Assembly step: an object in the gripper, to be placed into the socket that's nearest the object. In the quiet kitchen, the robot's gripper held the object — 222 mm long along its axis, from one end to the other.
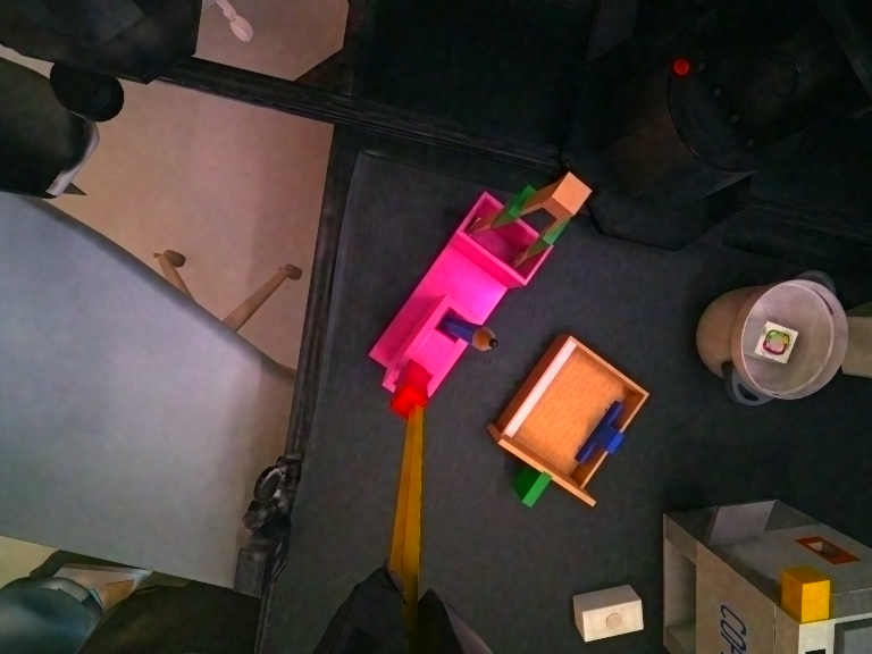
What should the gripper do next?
Swing the object's back end 3.4° right and 4.4° toward the top of the picture, pivoting on its leading end. Move the object 6.3 mm toward the bottom of the picture. Then guide it straight in.
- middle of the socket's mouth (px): (413, 379)
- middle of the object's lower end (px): (413, 372)
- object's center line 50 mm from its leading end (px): (409, 397)
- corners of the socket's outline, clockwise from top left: (409, 359), (433, 375), (416, 399), (392, 382)
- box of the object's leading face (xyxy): [399, 358, 427, 385]
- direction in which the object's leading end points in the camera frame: [-0.03, -0.15, 0.99]
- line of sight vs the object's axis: 16.9°
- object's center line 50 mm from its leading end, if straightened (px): (414, 390)
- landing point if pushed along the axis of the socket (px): (413, 370)
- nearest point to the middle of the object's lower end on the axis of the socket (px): (413, 380)
